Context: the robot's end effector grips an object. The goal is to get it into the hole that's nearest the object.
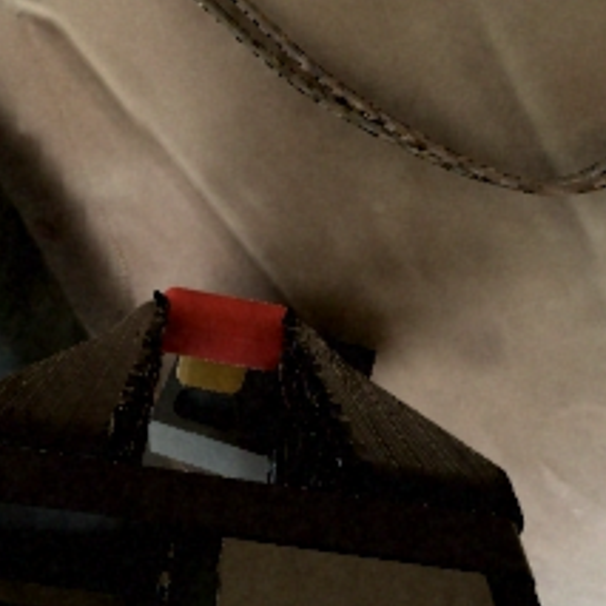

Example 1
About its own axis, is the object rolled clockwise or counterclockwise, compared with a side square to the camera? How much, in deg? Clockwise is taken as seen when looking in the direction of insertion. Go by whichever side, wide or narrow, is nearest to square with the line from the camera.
Counterclockwise, 5 degrees

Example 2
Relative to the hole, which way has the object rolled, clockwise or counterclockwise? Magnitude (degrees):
Counterclockwise, 12 degrees

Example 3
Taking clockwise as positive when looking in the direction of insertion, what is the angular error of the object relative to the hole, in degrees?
-12°

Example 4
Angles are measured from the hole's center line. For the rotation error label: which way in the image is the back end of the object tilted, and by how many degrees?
Right, 6°

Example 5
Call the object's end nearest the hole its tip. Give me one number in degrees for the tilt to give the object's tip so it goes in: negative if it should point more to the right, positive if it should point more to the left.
-6°

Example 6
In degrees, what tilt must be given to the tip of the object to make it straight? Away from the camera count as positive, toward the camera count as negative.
-5°

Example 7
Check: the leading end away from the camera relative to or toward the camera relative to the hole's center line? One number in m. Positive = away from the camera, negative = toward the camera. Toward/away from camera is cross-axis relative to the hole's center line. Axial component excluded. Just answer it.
0.002

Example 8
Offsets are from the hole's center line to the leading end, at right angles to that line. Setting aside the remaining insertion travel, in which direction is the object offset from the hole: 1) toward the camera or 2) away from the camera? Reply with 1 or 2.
2
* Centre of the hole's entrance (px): (206, 408)
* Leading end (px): (209, 379)
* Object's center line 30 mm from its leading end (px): (225, 313)
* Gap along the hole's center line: 0.011 m
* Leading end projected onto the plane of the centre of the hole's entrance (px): (208, 401)
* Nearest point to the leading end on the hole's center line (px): (207, 386)
